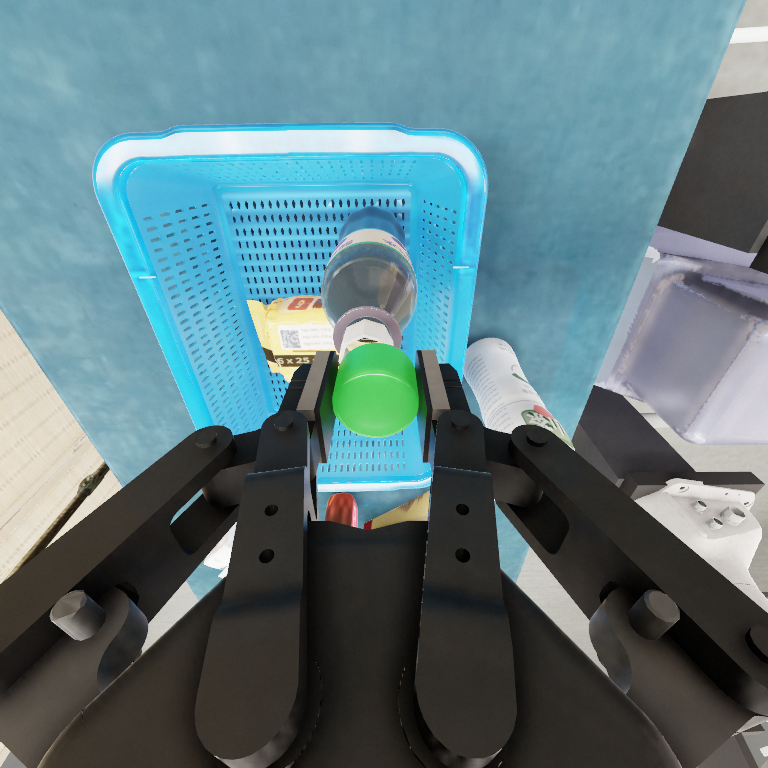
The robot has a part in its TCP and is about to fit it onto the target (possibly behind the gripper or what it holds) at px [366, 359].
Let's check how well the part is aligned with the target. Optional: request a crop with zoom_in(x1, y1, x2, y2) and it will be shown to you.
zoom_in(300, 270, 460, 430)
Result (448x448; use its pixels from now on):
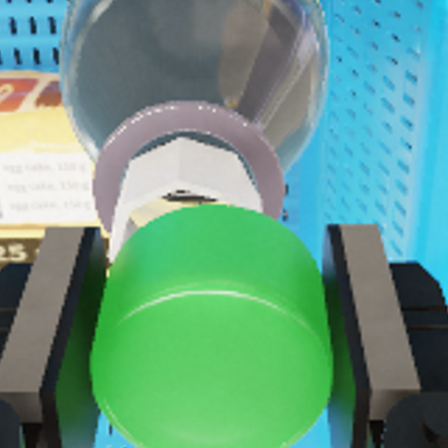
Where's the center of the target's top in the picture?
(185, 251)
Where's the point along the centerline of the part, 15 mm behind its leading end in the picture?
(212, 365)
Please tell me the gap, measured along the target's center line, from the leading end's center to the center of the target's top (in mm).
22.1 mm
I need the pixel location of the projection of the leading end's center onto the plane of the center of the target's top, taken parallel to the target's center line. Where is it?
(215, 223)
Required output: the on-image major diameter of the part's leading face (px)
218 px
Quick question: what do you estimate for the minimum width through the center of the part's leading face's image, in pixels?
182 px
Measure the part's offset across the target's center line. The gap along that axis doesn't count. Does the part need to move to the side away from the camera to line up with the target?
Yes
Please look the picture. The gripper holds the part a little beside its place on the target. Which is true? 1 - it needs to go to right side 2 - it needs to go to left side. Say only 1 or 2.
2
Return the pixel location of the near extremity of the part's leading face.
(218, 203)
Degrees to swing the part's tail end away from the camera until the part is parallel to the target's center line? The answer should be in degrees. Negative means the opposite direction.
0
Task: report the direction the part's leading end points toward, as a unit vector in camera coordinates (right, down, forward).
[0.01, -0.57, 0.82]
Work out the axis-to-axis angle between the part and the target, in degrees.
1°
